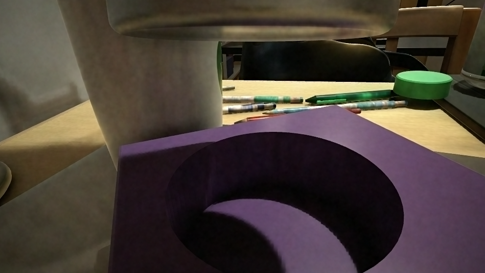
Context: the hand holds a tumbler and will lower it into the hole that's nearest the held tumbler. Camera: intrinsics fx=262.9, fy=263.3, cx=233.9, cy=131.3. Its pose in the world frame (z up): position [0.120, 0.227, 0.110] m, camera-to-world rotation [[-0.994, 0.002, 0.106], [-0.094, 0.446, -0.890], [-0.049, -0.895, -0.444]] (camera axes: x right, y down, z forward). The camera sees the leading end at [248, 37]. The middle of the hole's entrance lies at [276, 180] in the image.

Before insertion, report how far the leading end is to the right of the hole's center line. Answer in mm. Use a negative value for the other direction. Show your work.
Leading end at [248, 37], hole at [276, 180]
Gap along the axis ≈ 46.5 mm
Pushed straight in, it lands at [251, 171]
Its miss has a component of 24.8 px left
Scale that way ≈ 2.84 px/mm
Offset = 24.8 / 2.84 = 8.7 mm
Answer: -8.7
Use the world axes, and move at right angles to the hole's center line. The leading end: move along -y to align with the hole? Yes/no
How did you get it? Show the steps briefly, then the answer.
Move right ≈ 8.7 mm, along [-1.00, 0.01, 0.00]
Move to the far side ≈ -4.9 mm, along [-0.01, -1.00, 0.00]
y: 8.7 × 0.01 + -4.9 × -1.0 = 5.0 mm
Answer: No
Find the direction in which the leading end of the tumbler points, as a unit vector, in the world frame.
[0.03, 0.17, -0.99]
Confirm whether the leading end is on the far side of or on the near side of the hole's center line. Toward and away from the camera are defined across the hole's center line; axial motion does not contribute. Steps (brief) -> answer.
Leading end at [248, 37], hole at [276, 180]
Gap along the axis ≈ 46.5 mm
Pushed straight in, it lands at [251, 171]
Its miss has a component of 8.3 px to the far side
Scale that way ≈ 1.68 px/mm
Offset = 8.3 / 1.68 = 4.9 mm
Answer: Far side
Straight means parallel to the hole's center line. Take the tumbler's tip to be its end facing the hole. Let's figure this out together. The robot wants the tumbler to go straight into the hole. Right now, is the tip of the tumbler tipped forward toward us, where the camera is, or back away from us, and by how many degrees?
Forward toward us, 10 degrees.
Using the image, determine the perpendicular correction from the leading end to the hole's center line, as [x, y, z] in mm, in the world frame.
[-8.7, 5.0, 0.0]
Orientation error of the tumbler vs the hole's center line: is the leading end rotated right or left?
Left
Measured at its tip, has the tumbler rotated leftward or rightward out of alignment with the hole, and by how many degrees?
Leftward, 2°
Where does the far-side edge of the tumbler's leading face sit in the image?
[252, 41]
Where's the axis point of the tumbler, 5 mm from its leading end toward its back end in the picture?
[248, 18]
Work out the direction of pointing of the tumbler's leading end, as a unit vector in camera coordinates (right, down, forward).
[0.00, 0.96, 0.29]
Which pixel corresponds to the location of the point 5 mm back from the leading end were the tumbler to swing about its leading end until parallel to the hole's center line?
[248, 18]
